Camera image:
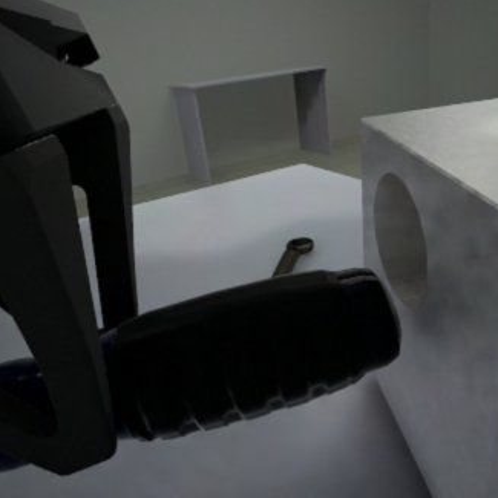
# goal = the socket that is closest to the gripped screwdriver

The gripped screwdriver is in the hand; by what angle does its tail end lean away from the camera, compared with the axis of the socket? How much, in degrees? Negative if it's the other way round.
4.2

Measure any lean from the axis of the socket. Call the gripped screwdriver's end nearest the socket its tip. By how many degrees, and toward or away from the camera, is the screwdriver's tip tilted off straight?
4.2 degrees, toward the camera.

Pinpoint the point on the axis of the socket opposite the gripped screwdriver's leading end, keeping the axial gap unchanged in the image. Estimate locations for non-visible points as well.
(376, 243)

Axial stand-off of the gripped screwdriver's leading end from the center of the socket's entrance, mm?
6.2 mm

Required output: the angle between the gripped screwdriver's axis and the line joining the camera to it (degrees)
77.6

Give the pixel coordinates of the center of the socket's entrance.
(396, 239)

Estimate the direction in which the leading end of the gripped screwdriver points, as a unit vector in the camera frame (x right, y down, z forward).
[0.97, -0.26, 0.01]

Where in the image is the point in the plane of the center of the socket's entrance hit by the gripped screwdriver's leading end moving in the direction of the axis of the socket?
(413, 305)

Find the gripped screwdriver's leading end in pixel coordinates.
(391, 309)

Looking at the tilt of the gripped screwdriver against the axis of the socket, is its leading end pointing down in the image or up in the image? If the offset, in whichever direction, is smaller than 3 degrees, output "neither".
Up

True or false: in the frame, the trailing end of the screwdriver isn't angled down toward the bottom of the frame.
False

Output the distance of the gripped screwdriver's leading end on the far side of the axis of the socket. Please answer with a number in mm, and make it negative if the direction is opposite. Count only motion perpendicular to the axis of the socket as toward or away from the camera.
-1.5
